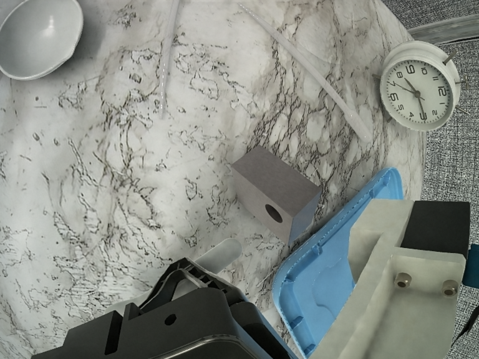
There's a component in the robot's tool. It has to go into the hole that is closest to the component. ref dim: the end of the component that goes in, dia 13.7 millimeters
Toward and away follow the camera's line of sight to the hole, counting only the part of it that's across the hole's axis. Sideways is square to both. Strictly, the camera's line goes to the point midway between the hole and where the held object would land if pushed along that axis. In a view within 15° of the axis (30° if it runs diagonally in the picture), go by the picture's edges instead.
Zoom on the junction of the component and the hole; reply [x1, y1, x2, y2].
[190, 170, 310, 290]
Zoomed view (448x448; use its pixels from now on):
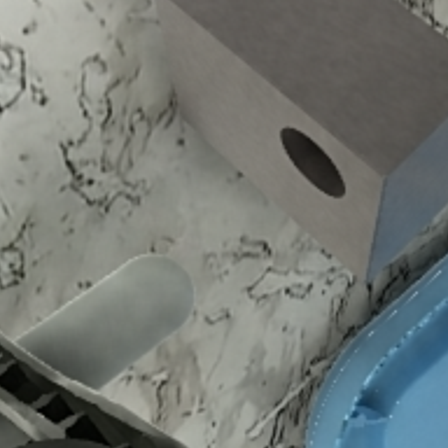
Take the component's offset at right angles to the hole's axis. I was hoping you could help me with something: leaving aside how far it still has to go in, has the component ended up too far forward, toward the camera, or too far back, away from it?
back
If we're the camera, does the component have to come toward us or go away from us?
toward us
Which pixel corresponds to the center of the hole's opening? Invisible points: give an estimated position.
x=312, y=163
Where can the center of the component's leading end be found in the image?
x=186, y=271
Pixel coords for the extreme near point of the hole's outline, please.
x=324, y=152
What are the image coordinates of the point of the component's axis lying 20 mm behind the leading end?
x=85, y=344
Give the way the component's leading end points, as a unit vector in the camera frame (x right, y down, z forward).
[0.79, -0.53, 0.31]
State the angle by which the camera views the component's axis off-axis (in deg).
81°
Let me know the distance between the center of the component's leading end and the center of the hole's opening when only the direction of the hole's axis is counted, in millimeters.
26.7 mm
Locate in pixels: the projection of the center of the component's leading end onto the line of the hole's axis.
x=191, y=269
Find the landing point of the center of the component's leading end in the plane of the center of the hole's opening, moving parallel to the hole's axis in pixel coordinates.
x=304, y=168
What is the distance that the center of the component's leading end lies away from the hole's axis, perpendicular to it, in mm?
4.5 mm
